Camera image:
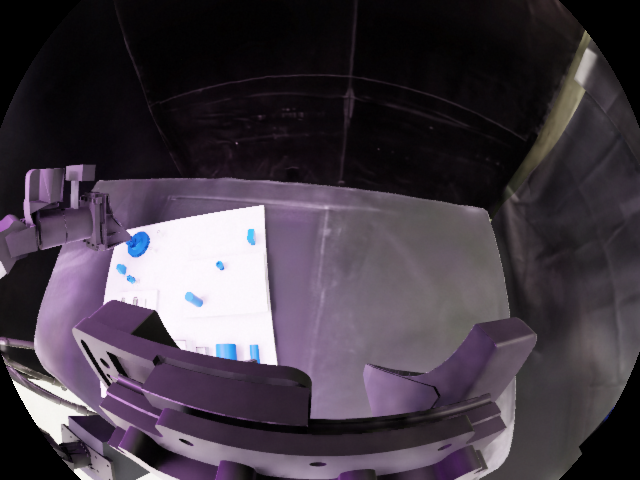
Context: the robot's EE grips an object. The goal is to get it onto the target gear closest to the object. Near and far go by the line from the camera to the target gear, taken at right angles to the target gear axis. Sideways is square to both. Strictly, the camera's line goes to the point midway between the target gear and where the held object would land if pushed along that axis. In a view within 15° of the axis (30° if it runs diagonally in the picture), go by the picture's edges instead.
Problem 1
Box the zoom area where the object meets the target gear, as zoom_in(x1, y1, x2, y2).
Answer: zoom_in(100, 190, 200, 290)
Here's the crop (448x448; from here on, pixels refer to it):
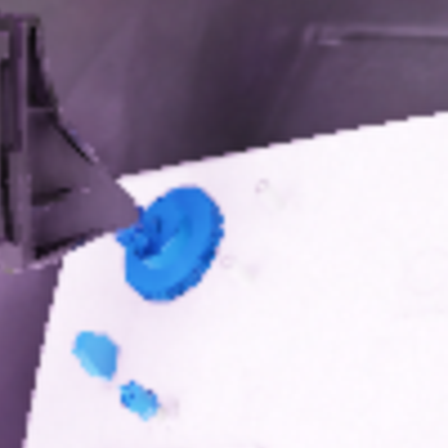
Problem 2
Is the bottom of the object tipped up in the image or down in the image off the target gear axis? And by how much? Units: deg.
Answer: Unclear from this view: probably between 25 degrees up and 7 degrees down. A closer look or another angle would help.
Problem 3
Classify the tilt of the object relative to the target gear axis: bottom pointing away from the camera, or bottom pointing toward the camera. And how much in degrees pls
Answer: Can't tell exactly from this view: probably between 6 degrees toward and 25 degrees away. I'd look again from closer, or from another side.
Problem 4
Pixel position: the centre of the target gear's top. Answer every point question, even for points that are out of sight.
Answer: (154, 227)
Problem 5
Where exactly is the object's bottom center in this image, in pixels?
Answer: (140, 234)
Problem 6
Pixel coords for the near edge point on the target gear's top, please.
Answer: (170, 241)
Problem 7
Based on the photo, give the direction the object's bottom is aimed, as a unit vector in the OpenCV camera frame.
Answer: [-0.02, 0.54, 0.84]
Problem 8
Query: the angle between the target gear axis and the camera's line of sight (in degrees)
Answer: 51
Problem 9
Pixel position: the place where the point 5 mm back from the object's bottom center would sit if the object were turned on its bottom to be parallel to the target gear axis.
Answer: (134, 229)
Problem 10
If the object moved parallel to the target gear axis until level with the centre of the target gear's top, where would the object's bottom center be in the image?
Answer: (148, 241)
